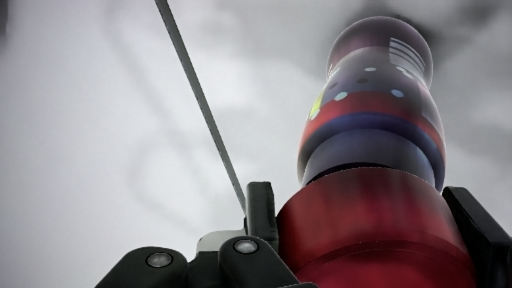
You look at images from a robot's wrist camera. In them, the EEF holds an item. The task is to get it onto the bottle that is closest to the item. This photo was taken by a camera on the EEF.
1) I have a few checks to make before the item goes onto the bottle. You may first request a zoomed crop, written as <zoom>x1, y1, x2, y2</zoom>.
<zoom>240, 18, 510, 288</zoom>
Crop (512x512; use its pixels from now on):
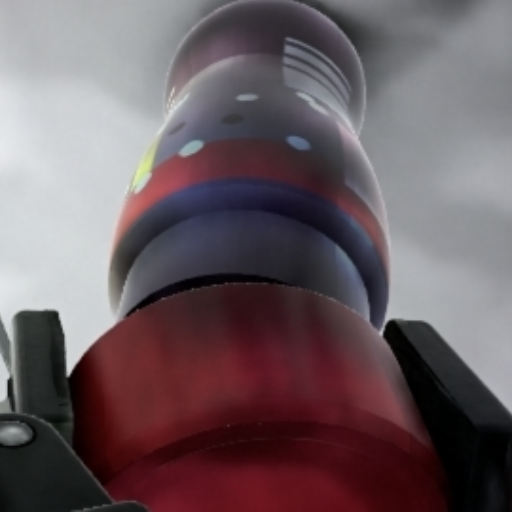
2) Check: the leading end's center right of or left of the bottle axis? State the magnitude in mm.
0.7 mm left
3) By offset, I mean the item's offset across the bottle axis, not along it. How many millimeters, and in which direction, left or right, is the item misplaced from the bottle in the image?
0.7 mm, left
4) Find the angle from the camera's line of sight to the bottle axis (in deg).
41
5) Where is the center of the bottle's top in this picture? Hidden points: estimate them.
(235, 380)
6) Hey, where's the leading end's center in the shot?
(227, 419)
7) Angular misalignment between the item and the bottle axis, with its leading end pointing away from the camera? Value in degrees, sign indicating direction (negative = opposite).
1
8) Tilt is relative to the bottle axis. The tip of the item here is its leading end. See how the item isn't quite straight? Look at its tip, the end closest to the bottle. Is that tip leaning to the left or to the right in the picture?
Left
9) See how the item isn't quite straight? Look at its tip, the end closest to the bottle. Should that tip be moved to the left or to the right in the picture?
Right
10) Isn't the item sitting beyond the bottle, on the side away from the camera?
No
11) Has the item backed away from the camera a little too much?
No
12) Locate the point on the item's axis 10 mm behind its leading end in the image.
(236, 466)
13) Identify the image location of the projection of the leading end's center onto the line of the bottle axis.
(231, 422)
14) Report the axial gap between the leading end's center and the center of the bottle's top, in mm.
9.8
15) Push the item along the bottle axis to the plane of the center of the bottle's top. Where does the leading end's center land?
(231, 377)
